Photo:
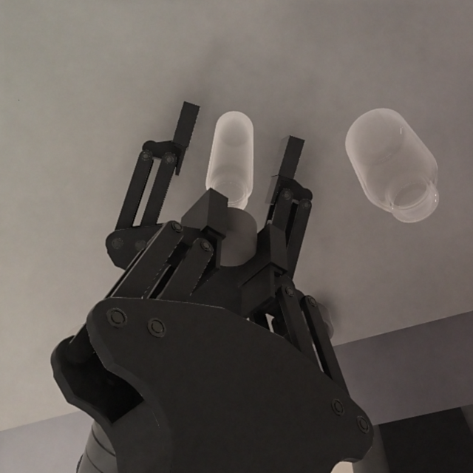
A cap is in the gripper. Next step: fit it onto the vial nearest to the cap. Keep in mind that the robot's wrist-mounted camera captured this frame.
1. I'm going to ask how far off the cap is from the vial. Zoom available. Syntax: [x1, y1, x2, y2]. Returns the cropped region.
[170, 150, 290, 270]
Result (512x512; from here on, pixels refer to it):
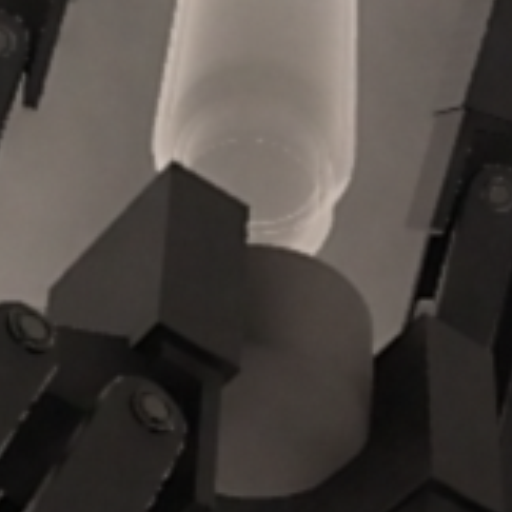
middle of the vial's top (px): (247, 213)
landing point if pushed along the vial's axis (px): (264, 222)

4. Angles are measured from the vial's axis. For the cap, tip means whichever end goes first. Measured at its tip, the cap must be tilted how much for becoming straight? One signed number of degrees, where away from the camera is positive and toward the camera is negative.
+14.5°

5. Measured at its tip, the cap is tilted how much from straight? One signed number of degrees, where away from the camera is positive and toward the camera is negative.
-14.5°
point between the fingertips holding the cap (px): (274, 319)

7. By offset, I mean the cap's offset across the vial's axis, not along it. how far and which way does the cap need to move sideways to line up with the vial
1.7 mm left

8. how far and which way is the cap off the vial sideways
1.7 mm right
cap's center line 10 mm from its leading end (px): (249, 407)
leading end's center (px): (257, 322)
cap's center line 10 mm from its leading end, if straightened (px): (252, 384)
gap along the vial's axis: 18.1 mm

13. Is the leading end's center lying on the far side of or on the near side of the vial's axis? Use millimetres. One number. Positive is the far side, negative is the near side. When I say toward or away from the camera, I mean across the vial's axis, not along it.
0.8

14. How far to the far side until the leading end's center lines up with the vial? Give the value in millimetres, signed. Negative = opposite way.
-0.8
